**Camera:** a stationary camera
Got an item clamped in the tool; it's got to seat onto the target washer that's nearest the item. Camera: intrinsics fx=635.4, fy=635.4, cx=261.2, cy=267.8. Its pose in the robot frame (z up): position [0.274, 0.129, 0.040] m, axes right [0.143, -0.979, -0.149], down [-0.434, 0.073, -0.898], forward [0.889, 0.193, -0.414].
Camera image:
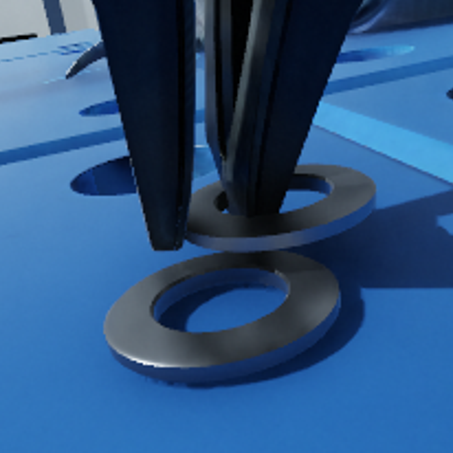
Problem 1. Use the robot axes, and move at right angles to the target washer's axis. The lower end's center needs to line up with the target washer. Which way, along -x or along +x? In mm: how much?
-x, 19.3 mm

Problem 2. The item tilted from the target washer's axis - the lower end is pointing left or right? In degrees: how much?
Right, 0.3°

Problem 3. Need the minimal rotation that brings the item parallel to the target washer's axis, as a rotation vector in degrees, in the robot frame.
[0, 0, 0]

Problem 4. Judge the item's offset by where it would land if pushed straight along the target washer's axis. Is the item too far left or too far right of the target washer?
right

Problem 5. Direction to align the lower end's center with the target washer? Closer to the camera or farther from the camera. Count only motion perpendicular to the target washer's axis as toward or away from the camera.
Closer

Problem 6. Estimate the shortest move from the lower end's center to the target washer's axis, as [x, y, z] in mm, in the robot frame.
[-19.3, 5.3, 0.0]

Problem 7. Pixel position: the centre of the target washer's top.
(220, 295)

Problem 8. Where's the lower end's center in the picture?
(276, 210)

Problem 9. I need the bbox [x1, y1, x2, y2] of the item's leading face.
[177, 178, 377, 252]

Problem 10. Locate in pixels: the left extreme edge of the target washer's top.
(102, 315)

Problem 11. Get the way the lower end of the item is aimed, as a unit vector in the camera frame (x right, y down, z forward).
[0.15, 0.90, 0.41]

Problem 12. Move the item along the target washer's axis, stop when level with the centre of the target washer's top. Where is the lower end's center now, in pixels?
(279, 233)

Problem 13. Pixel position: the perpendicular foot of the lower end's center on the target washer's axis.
(215, 269)
